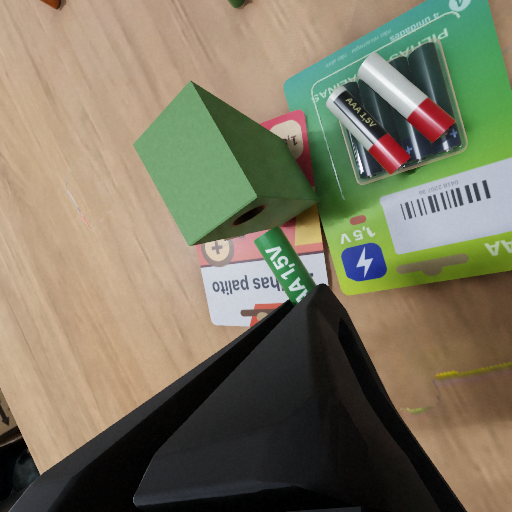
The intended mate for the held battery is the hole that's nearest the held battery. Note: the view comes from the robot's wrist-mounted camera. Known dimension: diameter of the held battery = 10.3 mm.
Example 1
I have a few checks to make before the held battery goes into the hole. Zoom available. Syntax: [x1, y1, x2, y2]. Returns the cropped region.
[180, 150, 340, 310]
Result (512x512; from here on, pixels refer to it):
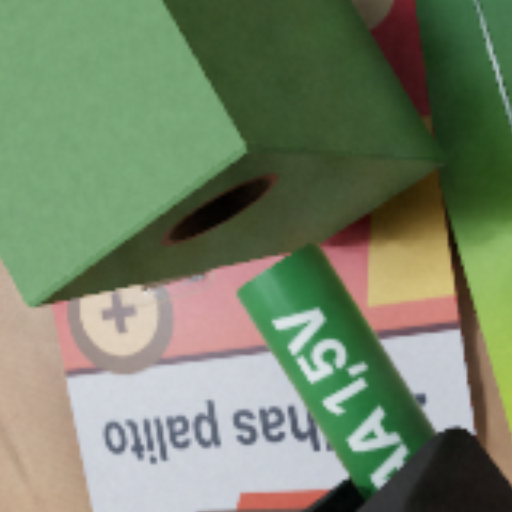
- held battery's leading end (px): [274, 265]
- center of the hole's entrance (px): [220, 210]
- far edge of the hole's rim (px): [226, 220]
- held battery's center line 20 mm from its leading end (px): [375, 426]
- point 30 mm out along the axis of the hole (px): [362, 460]
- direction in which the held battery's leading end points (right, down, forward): [-0.53, -0.85, -0.01]
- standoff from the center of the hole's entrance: 7.8 mm
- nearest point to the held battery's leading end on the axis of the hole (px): [256, 274]
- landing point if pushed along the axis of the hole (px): [237, 201]
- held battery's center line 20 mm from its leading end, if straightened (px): [369, 431]

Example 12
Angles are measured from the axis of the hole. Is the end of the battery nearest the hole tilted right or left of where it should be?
left

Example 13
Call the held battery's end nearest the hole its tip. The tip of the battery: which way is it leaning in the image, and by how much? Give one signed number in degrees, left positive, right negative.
2°

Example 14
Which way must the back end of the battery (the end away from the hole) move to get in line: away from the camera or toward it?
Toward it

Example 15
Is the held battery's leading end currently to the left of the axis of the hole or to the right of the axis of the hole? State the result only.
right

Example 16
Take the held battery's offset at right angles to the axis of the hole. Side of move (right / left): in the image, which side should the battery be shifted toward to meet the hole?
Left
